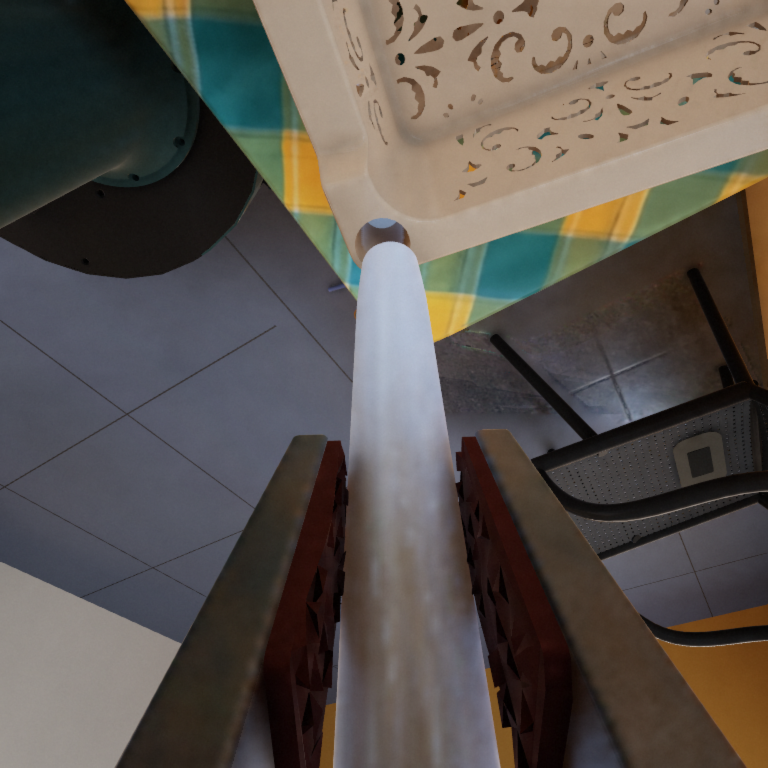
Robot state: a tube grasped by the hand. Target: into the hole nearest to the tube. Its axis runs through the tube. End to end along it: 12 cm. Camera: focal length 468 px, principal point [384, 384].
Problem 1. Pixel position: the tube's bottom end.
[389, 266]
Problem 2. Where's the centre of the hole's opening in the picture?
[382, 245]
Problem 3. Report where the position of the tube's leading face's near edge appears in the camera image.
[389, 240]
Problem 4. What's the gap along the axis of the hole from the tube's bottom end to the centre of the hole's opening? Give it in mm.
14.6 mm
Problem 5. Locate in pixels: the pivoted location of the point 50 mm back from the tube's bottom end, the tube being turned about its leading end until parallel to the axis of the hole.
[394, 385]
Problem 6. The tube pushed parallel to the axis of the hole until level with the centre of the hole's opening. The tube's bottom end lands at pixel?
[389, 244]
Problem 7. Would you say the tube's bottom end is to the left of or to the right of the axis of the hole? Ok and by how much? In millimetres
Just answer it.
right, 1.9 mm
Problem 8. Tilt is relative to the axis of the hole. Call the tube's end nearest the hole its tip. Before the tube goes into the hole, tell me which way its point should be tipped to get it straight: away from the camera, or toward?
Away
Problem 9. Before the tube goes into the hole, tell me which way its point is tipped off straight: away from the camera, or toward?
Toward
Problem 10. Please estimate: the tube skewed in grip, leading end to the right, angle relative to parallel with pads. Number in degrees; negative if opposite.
-0.4
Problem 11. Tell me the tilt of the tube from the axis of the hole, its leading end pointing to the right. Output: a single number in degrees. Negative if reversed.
-0.5
